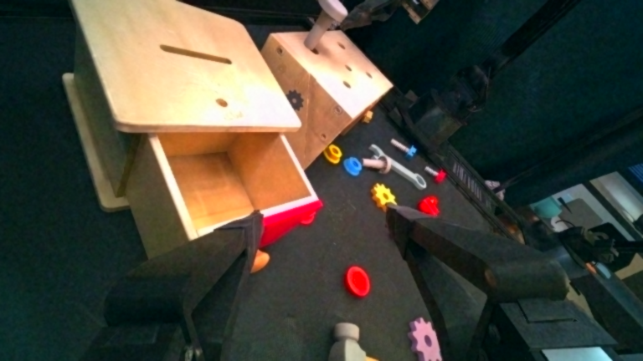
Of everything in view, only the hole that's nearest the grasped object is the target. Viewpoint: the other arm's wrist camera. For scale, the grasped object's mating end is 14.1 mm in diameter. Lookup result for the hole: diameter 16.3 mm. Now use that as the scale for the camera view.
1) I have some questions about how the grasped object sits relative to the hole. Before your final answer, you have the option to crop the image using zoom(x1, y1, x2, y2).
zoom(250, 0, 350, 100)
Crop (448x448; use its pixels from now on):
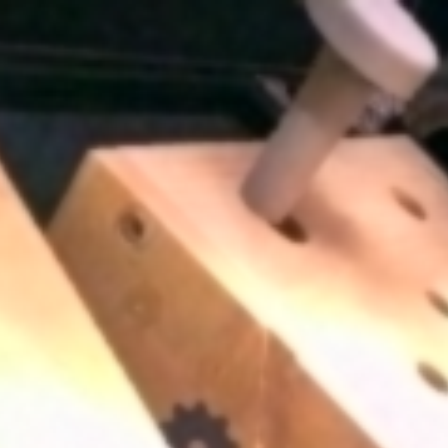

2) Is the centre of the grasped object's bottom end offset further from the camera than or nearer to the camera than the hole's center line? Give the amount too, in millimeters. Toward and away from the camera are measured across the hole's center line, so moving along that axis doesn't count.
Can't tell exactly from this view: somewhere between 7.0 mm nearer and 6.0 mm further. I'd look again from closer, or from another side.
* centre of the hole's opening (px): (282, 222)
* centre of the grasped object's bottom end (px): (259, 205)
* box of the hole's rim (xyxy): [257, 200, 307, 243]
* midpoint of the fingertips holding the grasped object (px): (356, 52)
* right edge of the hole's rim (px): (306, 241)
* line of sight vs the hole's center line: 70.5°
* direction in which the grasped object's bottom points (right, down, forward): [-0.58, 0.53, 0.62]
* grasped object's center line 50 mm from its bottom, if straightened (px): (373, 35)
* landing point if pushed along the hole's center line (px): (258, 208)
